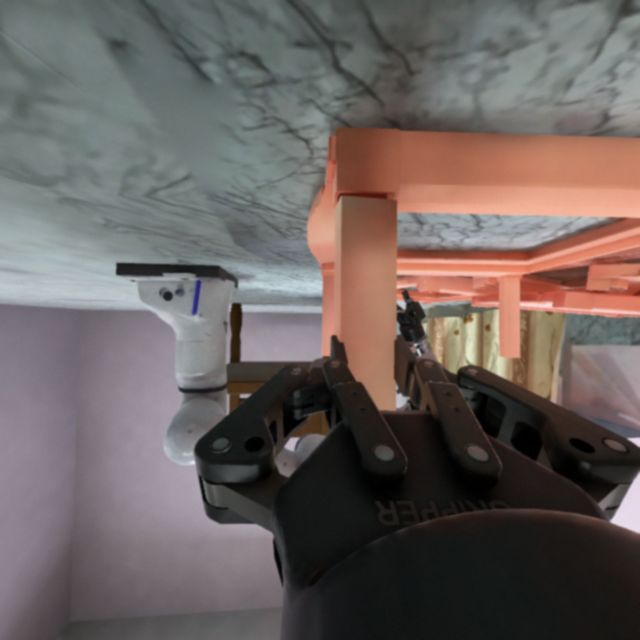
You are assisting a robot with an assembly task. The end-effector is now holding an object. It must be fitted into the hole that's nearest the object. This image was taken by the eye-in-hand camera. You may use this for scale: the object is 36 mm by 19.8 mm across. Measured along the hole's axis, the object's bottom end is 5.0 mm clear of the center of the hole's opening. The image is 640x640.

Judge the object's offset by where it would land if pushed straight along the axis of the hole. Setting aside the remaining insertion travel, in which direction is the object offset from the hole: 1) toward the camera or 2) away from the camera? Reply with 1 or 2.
1
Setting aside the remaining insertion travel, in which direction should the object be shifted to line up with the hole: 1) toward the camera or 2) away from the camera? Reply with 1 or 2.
2
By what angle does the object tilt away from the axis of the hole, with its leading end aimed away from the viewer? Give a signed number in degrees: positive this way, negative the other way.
0
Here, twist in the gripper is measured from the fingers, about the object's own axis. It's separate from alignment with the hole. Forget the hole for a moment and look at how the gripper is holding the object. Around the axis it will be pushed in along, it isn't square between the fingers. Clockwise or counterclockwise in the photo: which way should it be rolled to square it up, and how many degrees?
counterclockwise, 7 degrees
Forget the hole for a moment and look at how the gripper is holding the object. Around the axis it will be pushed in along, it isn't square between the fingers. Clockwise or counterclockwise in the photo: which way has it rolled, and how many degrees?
clockwise, 7 degrees
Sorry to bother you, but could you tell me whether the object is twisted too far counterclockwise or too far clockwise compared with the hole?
Clockwise
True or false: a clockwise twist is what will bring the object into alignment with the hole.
False
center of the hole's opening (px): (364, 200)
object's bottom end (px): (365, 205)
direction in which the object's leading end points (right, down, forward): [0.01, -1.00, 0.02]
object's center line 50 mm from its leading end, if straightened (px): (364, 282)
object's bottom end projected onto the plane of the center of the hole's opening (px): (365, 197)
